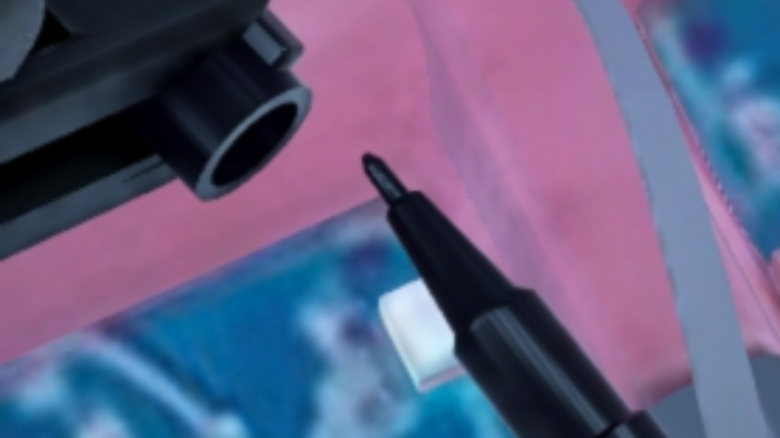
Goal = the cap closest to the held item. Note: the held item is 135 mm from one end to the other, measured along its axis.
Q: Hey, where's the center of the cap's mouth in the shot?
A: x=253, y=143

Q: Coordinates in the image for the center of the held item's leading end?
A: x=364, y=154

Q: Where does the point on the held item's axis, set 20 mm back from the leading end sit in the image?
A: x=537, y=377

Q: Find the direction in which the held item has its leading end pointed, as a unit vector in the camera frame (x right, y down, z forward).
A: [-0.61, -0.79, 0.10]

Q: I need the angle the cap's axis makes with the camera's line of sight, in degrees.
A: 71.7°

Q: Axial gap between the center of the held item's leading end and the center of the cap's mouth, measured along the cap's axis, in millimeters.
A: 4.1 mm

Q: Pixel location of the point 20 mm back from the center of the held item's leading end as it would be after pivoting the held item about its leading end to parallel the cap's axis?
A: x=552, y=353

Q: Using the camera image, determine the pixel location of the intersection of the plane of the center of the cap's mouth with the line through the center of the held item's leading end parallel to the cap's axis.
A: x=326, y=114

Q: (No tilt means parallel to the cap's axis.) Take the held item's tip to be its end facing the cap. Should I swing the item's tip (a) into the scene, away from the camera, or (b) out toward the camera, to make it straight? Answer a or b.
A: a

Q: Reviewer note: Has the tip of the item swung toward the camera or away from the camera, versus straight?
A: The tip has swung 10.1° toward the camera.

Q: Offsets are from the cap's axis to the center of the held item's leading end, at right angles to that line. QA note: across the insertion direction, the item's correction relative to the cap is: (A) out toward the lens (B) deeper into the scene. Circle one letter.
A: A

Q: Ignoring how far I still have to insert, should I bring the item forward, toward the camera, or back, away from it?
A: I should bring it forward.

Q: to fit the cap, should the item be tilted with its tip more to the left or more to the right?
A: left

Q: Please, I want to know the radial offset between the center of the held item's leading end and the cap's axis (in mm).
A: 8.3 mm
